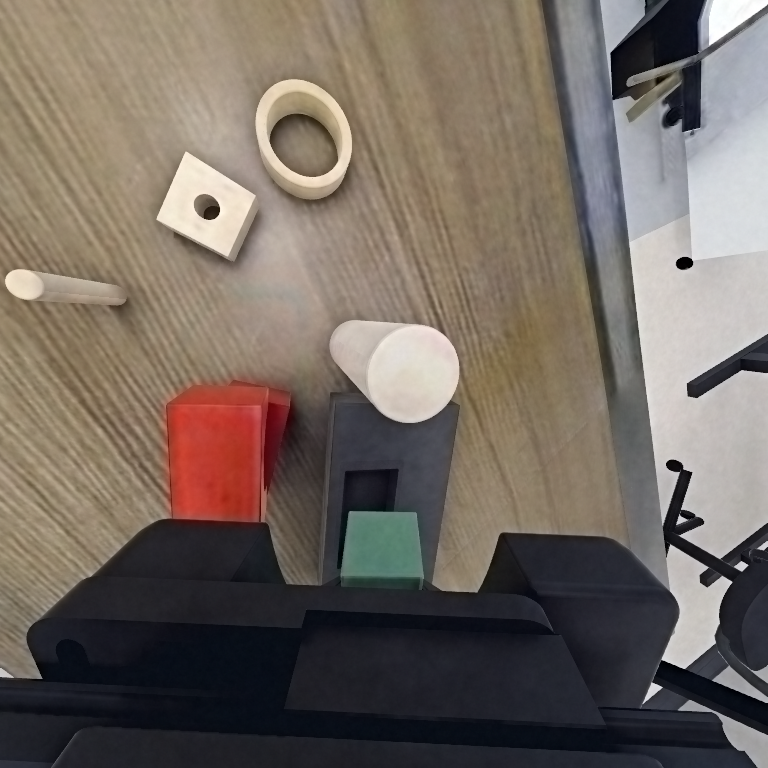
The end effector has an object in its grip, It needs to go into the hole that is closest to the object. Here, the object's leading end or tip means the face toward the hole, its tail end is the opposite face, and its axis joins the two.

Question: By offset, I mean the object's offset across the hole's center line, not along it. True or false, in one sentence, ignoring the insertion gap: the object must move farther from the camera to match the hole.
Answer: True, it must move farther from the camera.
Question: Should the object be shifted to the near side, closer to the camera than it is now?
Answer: No
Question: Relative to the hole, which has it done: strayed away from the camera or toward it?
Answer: toward
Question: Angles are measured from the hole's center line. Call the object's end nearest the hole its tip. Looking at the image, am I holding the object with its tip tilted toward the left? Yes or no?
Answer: No
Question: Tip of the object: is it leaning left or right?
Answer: Right.
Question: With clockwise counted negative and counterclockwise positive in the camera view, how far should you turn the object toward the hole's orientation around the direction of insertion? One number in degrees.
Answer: -7°
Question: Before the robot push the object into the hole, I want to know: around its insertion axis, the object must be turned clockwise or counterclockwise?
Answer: Clockwise
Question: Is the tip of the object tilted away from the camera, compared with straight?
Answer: No
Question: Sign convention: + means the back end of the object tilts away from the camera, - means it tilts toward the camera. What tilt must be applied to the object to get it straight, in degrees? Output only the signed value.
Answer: -9
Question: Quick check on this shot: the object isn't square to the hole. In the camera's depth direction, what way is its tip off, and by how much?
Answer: Toward the camera, 9°
